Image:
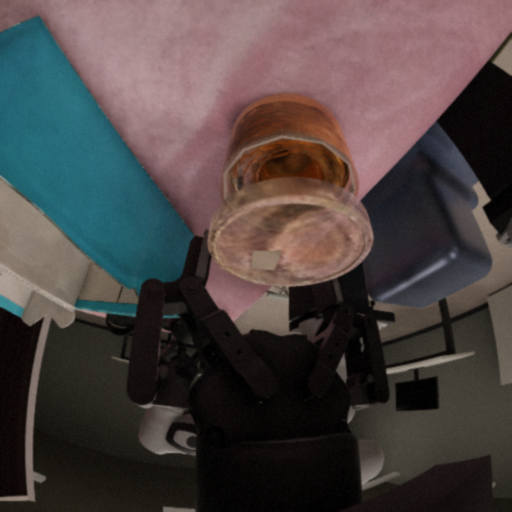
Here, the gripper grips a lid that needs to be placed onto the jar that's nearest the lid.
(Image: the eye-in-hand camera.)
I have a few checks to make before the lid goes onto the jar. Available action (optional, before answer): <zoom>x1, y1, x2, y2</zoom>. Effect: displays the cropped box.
<zoom>180, 90, 420, 330</zoom>
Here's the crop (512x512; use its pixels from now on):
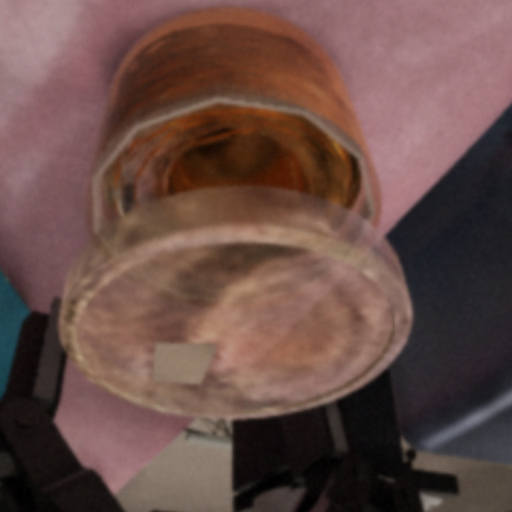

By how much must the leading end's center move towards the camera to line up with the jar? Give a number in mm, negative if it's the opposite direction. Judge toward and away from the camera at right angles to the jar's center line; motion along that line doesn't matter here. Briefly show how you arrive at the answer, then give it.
Leading end at (235, 313), jar at (233, 219)
Gap along the axis ≈ 27.4 mm
Pushed straight on, it lands at (233, 236)
Its miss has a component of 16.5 px further from the camera
Scale that way ≈ 2.41 px/mm
Offset = 16.5 / 2.41 = 6.8 mm
=> 6.8
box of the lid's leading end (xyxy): [64, 185, 403, 389]
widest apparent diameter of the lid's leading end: 339 px
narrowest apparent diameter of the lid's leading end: 203 px
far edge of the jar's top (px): (235, 302)
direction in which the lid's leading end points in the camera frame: [0.04, -0.86, 0.50]
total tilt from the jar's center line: 1 deg
